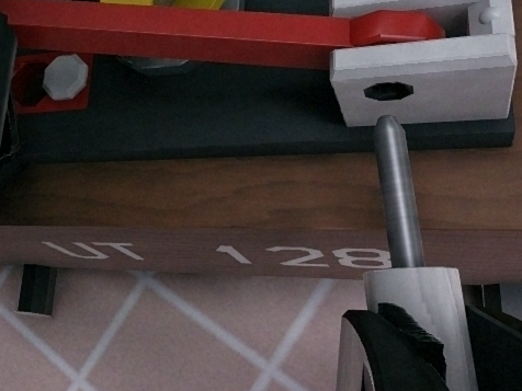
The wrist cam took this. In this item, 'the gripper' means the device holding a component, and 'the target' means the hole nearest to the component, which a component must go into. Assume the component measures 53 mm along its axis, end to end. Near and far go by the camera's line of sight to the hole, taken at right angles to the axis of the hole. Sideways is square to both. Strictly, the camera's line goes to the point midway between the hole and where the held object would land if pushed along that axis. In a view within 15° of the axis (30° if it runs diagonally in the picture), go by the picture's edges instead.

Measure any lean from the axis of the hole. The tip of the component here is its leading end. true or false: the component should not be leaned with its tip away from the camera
false

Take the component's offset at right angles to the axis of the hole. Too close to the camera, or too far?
Too close.

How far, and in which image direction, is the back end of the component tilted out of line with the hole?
6° to the right

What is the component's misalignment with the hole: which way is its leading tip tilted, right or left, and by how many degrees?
Left, 6 degrees
